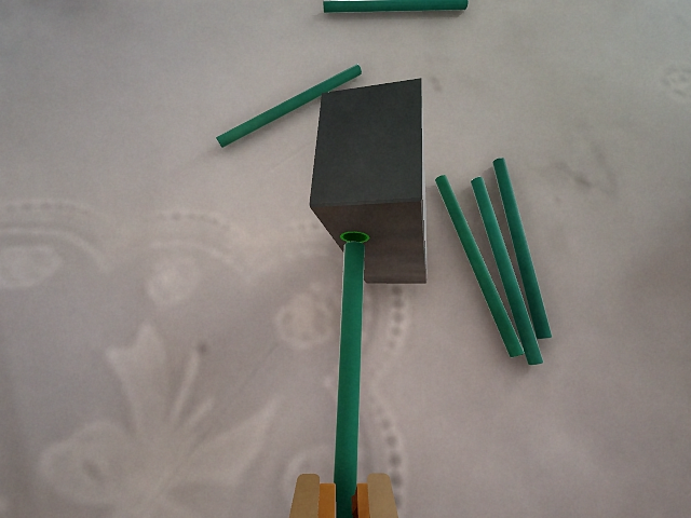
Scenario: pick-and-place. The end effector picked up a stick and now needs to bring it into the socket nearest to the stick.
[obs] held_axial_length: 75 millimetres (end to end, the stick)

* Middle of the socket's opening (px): (354, 237)
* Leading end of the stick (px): (354, 243)
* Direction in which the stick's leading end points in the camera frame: [0.04, -0.97, 0.23]
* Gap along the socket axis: 1.9 mm
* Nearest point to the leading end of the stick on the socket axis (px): (354, 244)
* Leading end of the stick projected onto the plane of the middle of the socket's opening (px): (354, 236)
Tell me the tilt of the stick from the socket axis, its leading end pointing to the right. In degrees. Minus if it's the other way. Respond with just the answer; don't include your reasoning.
-1.2
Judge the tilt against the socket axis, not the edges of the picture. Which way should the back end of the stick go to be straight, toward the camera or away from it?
Toward the camera, by 4.7°.
